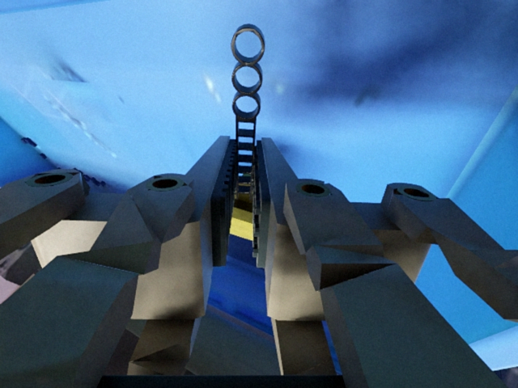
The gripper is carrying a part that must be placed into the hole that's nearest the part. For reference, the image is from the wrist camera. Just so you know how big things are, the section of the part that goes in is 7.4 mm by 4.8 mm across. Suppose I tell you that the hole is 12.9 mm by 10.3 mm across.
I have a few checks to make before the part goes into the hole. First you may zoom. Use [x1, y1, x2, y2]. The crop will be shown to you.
[190, 150, 290, 250]
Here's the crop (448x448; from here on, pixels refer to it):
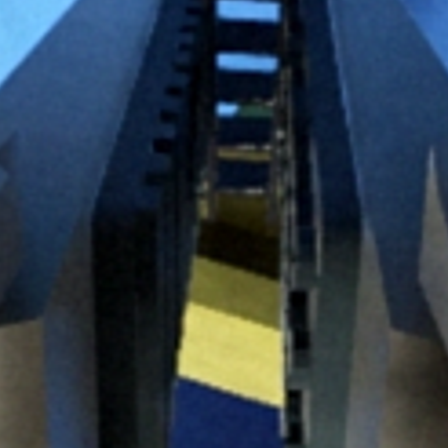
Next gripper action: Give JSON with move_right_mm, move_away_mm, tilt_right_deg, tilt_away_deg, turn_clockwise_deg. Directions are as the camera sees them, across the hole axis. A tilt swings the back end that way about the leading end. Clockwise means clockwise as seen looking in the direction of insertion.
{"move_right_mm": -0.3, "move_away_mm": -0.5, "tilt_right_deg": 0, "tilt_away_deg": -24, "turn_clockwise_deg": 14}
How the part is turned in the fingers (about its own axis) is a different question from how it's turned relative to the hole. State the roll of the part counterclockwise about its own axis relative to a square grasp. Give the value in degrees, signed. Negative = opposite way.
-2
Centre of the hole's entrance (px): x=239, y=222
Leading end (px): x=242, y=206
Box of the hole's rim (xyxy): [167, 163, 309, 283]
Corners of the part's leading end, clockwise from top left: x=209, y=188, x=278, y=193, x=275, y=225, x=205, y=221
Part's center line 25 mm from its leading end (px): x=247, y=14
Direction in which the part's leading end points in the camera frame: [-0.06, 0.70, 0.71]
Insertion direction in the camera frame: [-0.06, 0.34, 0.94]
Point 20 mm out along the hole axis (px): x=240, y=152
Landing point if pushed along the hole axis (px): x=241, y=218
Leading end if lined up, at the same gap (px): x=239, y=211
